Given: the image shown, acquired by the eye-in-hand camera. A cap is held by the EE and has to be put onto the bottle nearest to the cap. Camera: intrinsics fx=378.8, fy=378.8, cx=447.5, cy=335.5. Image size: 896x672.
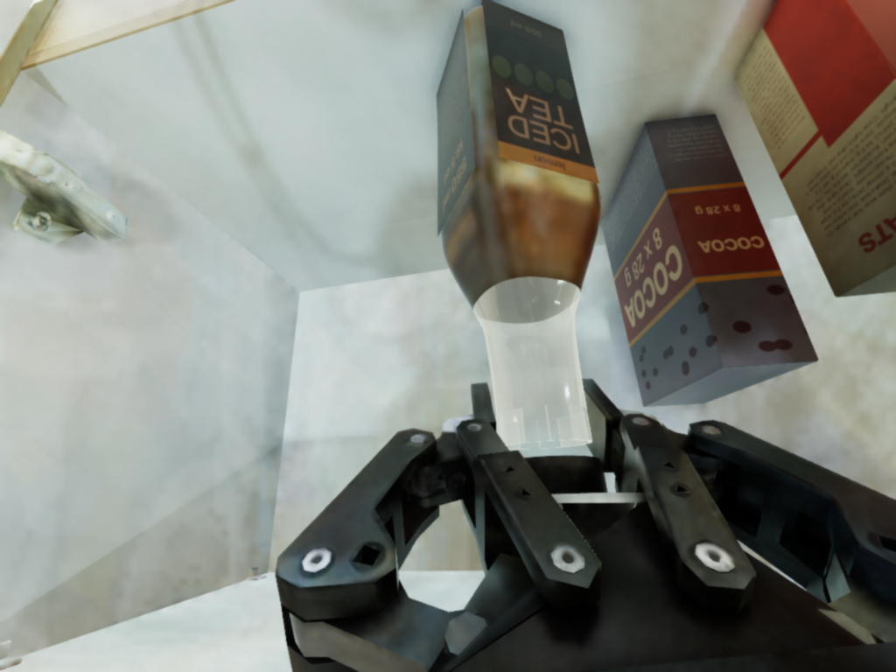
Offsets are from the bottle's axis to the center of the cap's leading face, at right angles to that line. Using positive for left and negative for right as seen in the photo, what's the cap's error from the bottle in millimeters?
+1 mm
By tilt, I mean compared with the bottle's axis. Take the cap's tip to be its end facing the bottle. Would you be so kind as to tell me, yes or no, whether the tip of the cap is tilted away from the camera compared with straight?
Yes
